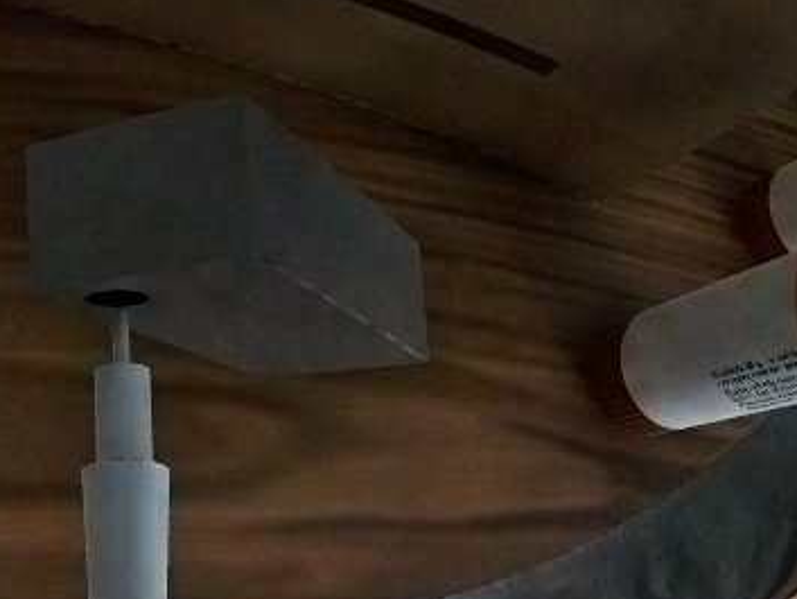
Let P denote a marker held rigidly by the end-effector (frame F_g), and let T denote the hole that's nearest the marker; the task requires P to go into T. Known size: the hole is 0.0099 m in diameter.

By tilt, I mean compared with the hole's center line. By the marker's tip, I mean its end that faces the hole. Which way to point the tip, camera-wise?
Toward the camera.
